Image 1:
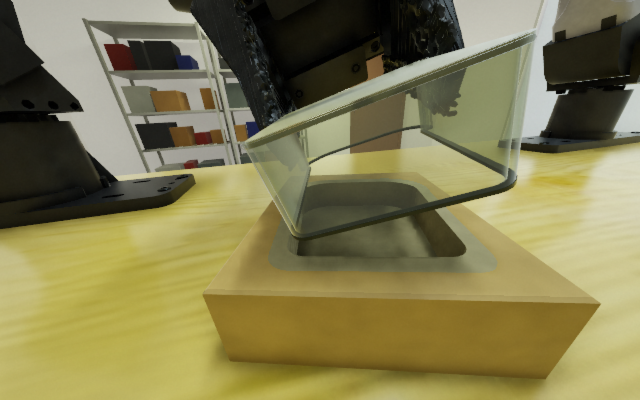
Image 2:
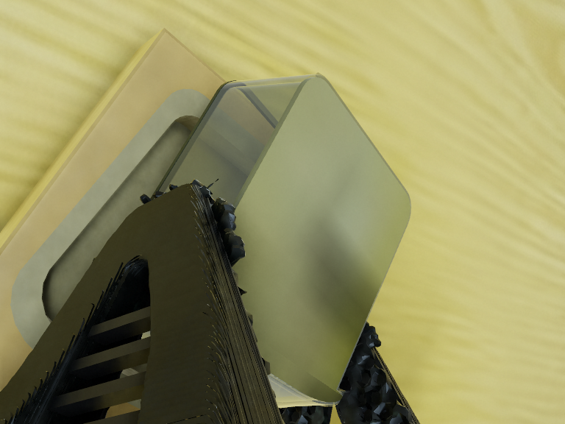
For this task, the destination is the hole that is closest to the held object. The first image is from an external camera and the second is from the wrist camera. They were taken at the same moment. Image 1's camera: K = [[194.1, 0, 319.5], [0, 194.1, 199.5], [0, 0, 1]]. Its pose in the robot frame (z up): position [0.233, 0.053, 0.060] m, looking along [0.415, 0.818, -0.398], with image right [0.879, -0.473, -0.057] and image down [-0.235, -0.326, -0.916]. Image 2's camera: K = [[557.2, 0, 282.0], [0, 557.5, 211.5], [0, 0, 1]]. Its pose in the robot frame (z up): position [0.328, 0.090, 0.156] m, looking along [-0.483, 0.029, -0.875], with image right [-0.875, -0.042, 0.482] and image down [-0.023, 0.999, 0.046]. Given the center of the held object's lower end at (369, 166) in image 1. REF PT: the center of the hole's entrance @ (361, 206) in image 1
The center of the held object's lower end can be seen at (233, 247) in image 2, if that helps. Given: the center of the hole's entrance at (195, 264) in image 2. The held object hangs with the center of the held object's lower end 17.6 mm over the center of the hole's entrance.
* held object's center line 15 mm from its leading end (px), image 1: (358, 121)
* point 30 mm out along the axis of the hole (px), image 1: (363, 126)
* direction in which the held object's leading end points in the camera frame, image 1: [0.34, 0.82, 0.46]
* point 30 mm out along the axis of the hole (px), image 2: (247, 284)
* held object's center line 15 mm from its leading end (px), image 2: (282, 258)
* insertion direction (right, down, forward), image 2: [-0.48, -0.05, 0.88]
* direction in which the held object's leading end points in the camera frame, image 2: [-0.72, -0.10, 0.69]
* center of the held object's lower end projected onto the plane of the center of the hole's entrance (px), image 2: (204, 240)
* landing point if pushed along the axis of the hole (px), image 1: (367, 213)

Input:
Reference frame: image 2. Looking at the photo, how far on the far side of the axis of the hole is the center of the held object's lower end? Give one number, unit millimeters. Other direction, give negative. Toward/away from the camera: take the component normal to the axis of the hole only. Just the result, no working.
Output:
0.3

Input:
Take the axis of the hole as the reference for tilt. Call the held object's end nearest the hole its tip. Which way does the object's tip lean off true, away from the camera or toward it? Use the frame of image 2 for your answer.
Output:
Toward

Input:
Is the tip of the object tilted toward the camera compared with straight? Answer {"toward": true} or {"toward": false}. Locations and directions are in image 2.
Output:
{"toward": true}

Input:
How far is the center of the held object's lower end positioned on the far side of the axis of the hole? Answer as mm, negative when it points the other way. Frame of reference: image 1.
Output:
-6.1
